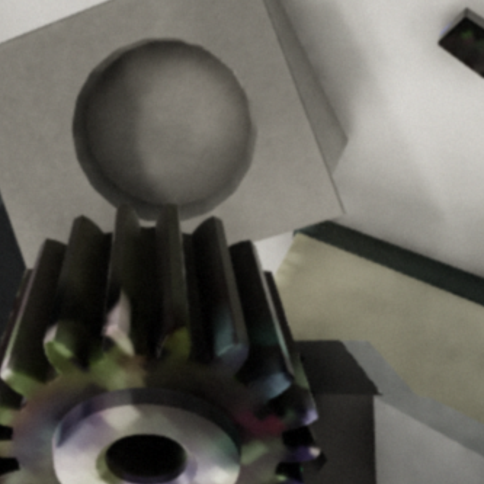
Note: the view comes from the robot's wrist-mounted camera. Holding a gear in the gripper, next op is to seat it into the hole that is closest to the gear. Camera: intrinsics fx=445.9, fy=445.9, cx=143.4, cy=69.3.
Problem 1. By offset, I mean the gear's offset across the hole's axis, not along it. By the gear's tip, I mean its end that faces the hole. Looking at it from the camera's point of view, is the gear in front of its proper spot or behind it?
behind
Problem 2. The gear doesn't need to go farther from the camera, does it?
No, it doesn't.
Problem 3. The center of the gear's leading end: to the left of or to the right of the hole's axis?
right
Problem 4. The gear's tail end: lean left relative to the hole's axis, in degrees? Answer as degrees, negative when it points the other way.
-13
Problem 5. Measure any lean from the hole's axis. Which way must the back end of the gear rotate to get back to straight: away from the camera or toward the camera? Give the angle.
Toward the camera, 17°
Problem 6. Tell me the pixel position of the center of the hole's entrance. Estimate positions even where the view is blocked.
(161, 130)
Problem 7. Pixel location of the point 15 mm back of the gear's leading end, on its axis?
(147, 382)
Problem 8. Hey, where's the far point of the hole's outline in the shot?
(131, 216)
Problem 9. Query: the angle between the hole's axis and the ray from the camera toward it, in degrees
10
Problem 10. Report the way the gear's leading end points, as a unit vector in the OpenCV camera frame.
[0.02, -0.35, 0.94]
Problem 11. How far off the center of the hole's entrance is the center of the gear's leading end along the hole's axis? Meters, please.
Can't tell exactly when looking along the axis: probably 0.027 to 0.041 m. A side view would settle it.
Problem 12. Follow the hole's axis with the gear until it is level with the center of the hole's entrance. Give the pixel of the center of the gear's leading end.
(165, 233)
